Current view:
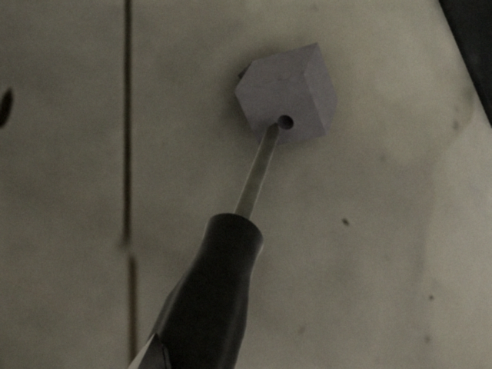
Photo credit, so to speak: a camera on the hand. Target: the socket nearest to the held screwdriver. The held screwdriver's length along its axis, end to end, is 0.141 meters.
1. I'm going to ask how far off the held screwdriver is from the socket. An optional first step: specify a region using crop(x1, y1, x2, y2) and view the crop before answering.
crop(220, 80, 320, 180)
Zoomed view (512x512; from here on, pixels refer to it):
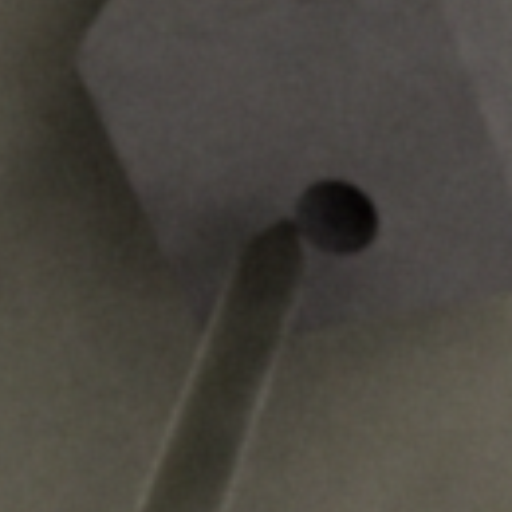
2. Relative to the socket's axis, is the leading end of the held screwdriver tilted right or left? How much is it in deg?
2 deg left
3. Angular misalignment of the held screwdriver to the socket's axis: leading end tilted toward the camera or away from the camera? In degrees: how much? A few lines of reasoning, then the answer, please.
If it were straight, the held screwdriver would be seen about 35° from end-on
It's seen about 31° from end-on
Its rear end leans 35 - 31 = 4° toward the camera, so its leading end points away from the camera
=> 4 deg away
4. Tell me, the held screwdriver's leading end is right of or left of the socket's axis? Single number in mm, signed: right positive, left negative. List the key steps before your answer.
Leading end at [286, 224], socket at [336, 217]
Gap along the axis ≈ 3.0 mm
Pushed straight in, it lands at [296, 203]
Its miss has a component of 42.1 px left
Scale that way ≈ 13.73 px/mm
Offset = 42.1 / 13.73 = 3.1 mm
=> -3.1
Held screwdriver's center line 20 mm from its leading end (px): [231, 372]
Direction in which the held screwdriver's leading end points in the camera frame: [0.23, -0.58, 0.78]
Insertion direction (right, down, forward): [0.28, -0.61, 0.74]
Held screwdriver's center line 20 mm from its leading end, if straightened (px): [213, 382]
